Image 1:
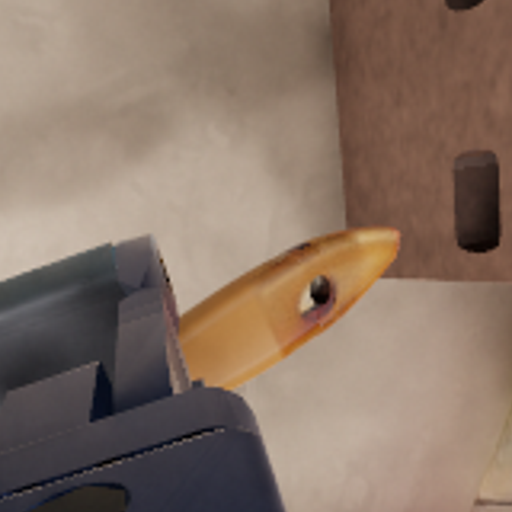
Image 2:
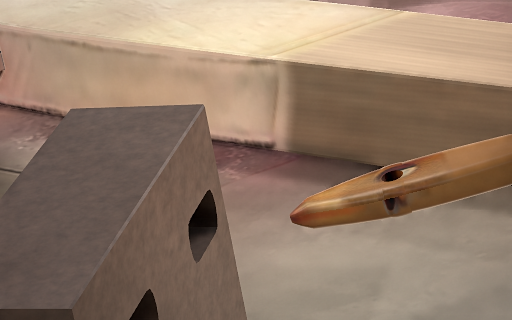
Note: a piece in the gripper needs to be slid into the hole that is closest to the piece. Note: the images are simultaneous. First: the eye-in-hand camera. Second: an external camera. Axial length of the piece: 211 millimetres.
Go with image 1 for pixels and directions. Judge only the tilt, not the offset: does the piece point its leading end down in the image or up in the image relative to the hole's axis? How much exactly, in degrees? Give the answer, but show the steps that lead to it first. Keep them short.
Leading end at [396, 233]
50 mm back along its center line: [247, 326]
If it were straight, that would be at [215, 268]
The difference has a component of 62.0 px down in the image
At about 4.74 px/mm, that's 62.0 / 4.74 = 13.1 mm
Its back end leans asin(13.1 / 50) = 15° that way, so its leading end points up in the image
So: 15 degrees up
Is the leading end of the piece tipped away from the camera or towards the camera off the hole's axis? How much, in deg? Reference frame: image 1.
7 degrees away
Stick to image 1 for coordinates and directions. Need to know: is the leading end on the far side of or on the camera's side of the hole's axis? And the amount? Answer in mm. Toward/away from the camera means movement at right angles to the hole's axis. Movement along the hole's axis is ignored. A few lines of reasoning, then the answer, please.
Image 1: leading end at [396, 233], hole at [476, 201]
Image 2: leading end at [290, 218], hole at [203, 226]
Let g be the gap along the axis, d the offset away from image 1's camera, and s the offset downward in image 1
s ≈ 4.0 mm
In image 1 it looks 18.1 mm out along the axis: 0.69 g + 0.73 d - 0.01 s = 18.1
In image 2 it looks -1.9 mm across the axis (down is positive): 0.82 d - 0.57 s = -1.9
Solving: g = 25.8 mm, d = 0.5 mm
So: 0.5 mm to the far side
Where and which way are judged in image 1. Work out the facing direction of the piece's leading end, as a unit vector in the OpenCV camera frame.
[0.76, -0.48, 0.44]
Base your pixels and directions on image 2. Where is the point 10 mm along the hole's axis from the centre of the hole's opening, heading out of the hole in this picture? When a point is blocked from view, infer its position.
[235, 225]
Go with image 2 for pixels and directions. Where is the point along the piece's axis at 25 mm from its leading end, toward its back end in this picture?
[373, 196]
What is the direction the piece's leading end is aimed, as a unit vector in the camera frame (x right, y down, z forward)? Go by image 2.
[-0.95, 0.26, 0.15]
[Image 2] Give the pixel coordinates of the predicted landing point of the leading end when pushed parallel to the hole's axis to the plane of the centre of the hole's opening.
[207, 219]
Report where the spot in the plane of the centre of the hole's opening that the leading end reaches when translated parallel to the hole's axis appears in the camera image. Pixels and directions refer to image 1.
[476, 218]
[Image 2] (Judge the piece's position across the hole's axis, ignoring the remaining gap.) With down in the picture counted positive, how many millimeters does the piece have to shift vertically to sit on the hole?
1.8 mm
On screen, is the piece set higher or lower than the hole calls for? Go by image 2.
higher
